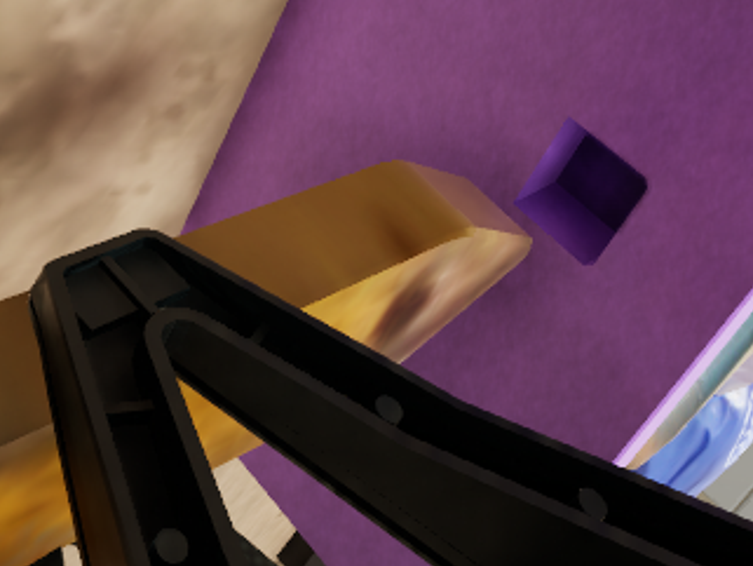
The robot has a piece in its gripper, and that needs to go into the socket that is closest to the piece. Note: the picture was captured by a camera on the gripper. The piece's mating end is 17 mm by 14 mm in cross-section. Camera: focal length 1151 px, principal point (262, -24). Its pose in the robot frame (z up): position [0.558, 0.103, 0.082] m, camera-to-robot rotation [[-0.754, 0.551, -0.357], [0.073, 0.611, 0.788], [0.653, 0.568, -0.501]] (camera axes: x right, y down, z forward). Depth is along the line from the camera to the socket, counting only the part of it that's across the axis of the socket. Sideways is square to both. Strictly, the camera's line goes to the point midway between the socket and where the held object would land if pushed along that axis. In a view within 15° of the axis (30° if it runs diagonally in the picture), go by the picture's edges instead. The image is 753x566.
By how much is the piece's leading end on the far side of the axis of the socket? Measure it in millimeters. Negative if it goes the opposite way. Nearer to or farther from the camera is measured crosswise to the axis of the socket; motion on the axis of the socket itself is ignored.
5.4
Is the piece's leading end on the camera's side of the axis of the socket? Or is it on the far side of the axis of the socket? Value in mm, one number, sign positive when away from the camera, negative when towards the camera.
5.4
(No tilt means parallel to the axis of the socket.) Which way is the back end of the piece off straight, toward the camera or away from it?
Away from the camera, by 5°.
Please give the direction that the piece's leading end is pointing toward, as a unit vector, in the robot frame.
[-0.86, 0.50, 0.07]
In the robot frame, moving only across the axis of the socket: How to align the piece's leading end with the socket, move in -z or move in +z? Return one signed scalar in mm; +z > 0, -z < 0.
4.6
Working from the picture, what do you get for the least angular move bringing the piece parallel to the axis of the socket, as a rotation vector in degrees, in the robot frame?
[-2, -3, -4]
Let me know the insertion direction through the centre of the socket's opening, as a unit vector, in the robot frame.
[-0.83, 0.56, 0.00]
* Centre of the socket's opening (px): (579, 193)
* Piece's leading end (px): (501, 215)
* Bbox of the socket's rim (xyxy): [512, 115, 651, 270]
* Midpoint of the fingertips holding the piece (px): (50, 381)
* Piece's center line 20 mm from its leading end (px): (414, 254)
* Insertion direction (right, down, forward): [0.67, -0.12, 0.74]
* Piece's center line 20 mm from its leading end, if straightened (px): (425, 254)
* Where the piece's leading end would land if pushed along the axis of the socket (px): (544, 192)
